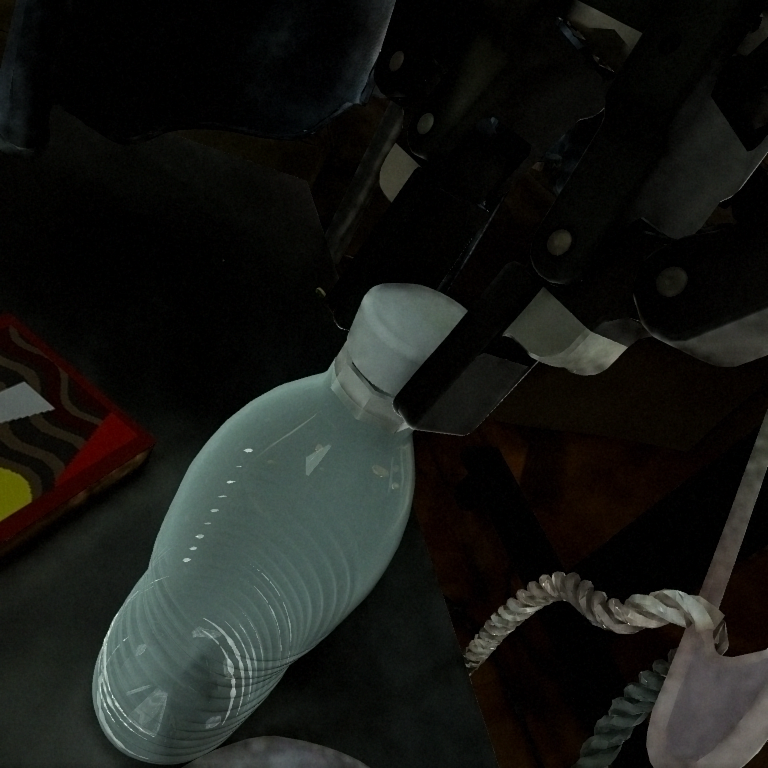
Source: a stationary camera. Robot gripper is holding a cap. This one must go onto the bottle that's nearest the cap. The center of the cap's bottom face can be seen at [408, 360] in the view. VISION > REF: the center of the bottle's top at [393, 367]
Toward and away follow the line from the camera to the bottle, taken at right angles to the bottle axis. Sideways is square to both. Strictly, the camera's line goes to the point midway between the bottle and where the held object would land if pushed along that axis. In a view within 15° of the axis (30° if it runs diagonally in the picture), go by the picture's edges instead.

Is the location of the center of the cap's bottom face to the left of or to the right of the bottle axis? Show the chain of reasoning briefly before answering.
Leading end at [408, 360], bottle at [393, 367]
Gap along the axis ≈ 3.4 mm
Pushed straight on, it lands at [400, 370]
Its miss has a component of 7.9 px to the right
Scale that way ≈ 4.37 px/mm
Offset = 7.9 / 4.37 = 1.8 mm
Answer: Right

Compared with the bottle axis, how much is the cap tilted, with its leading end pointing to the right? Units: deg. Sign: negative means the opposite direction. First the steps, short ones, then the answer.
Leading end at [408, 360]
10 mm back along its center line: [425, 326]
If it were straight, that would be at [430, 328]
The difference has a component of 5.3 px to the left
At about 4.62 px/mm, that's 5.3 / 4.62 = 1.1 mm
Its tail end leans asin(1.1 / 10) = 6° that way, so its leading end points to the right
Answer: 6
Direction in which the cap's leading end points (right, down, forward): [-0.35, 0.72, 0.60]
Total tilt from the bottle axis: 7 degrees
